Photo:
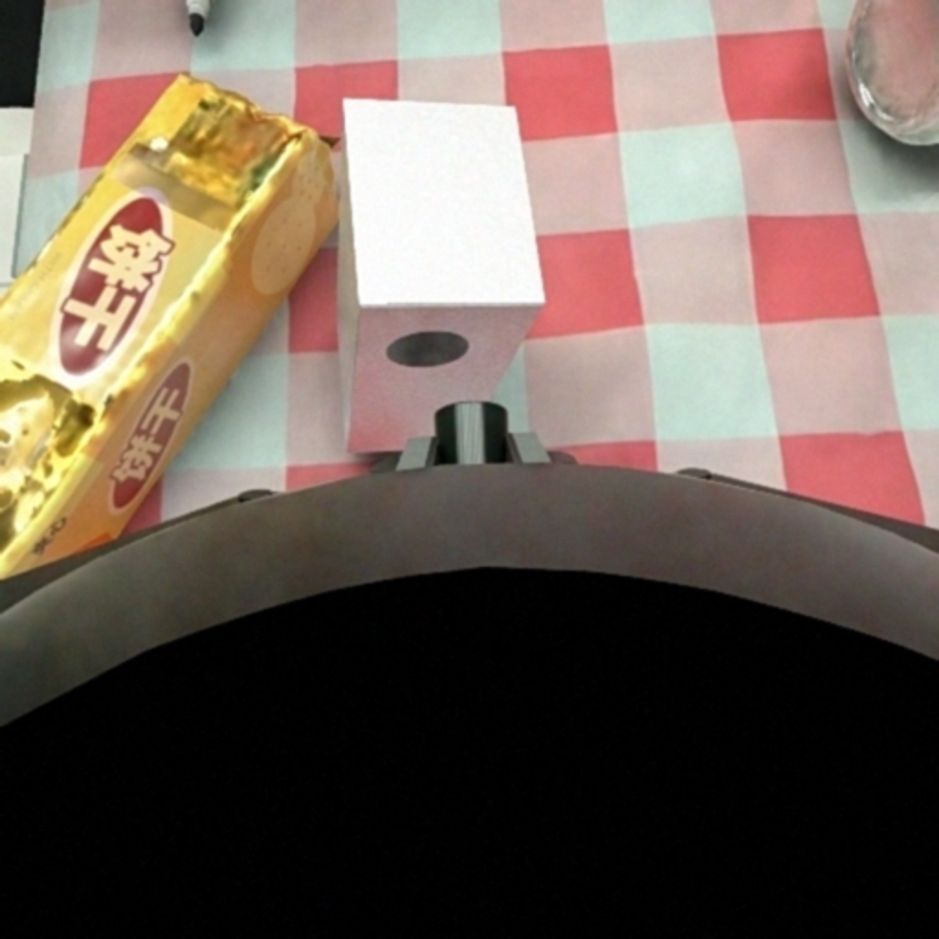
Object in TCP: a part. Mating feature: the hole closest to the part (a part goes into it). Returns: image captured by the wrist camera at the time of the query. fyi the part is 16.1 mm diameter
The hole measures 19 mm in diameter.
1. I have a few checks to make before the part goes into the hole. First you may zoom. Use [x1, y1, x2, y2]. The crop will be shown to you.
[360, 260, 610, 510]
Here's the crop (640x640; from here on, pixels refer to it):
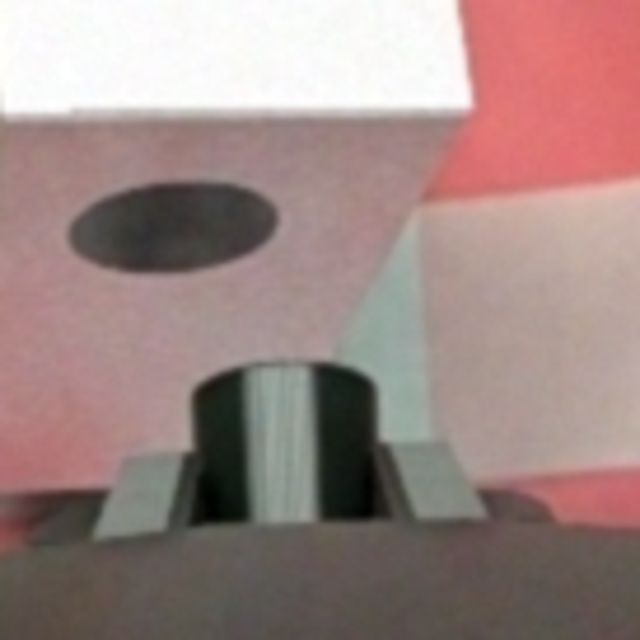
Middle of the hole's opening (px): (174, 230)

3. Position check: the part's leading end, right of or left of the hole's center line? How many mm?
8.0 mm right

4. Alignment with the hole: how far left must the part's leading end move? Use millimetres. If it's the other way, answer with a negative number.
8.0
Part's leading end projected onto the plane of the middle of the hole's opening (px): (261, 202)
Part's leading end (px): (283, 392)

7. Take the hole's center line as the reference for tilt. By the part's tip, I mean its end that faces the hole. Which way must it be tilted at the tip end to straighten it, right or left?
left

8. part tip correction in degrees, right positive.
-4
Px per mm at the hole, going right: 11.2
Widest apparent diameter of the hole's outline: 213 px
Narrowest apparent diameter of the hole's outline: 91 px
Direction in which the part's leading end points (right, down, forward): [-0.05, -0.96, 0.27]

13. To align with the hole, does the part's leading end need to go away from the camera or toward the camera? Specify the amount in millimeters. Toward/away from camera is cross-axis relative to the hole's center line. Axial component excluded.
3.7 mm away
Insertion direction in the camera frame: [-0.11, -0.96, 0.26]
